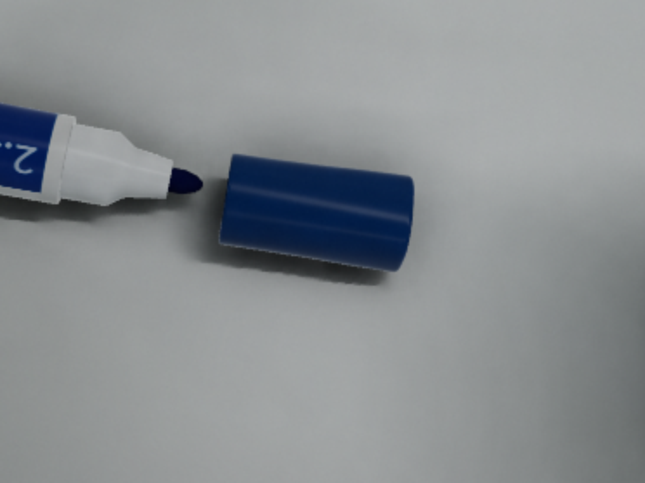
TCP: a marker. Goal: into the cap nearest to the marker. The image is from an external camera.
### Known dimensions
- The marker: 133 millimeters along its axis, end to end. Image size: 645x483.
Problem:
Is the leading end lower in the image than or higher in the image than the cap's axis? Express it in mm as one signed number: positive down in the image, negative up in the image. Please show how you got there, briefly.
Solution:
Leading end at (203, 185), cap at (225, 198)
Gap along the axis ≈ 4.2 mm
Pushed straight in, it lands at (226, 189)
Its miss has a component of 9.2 px up in the image
Scale that way ≈ 5.67 px/mm
Offset = 9.2 / 5.67 = 1.6 mm
=> -1.6
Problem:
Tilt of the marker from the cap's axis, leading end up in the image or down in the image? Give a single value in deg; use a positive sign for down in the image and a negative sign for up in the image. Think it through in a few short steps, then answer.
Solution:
Leading end at (203, 185)
30 mm back along its center line: (32, 154)
If it were straight, that would be at (32, 160)
The difference has a component of 6.4 px up in the image
At about 5.74 px/mm, that's 6.4 / 5.74 = 1.1 mm
Its tail end leans asin(1.1 / 30) = 2° that way, so its leading end points down in the image
=> 2
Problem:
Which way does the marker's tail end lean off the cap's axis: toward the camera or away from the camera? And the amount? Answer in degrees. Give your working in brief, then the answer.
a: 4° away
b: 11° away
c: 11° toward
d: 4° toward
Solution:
Leading end at (203, 185)
30 mm back along its center line: (32, 154)
If it were straight, that would be at (32, 160)
The difference has a component of 1.6 px toward the camera
At about 0.84 px/mm, that's 1.6 / 0.84 = 1.9 mm
Its tail end leans asin(1.9 / 30) = 4° that way, so its leading end points away from the camera
=> d
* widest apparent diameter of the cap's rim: 79 px
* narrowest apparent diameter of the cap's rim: 1 px
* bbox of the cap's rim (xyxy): [219, 159, 231, 237]
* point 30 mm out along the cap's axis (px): (53, 173)
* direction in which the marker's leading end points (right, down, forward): [0.97, 0.19, 0.15]
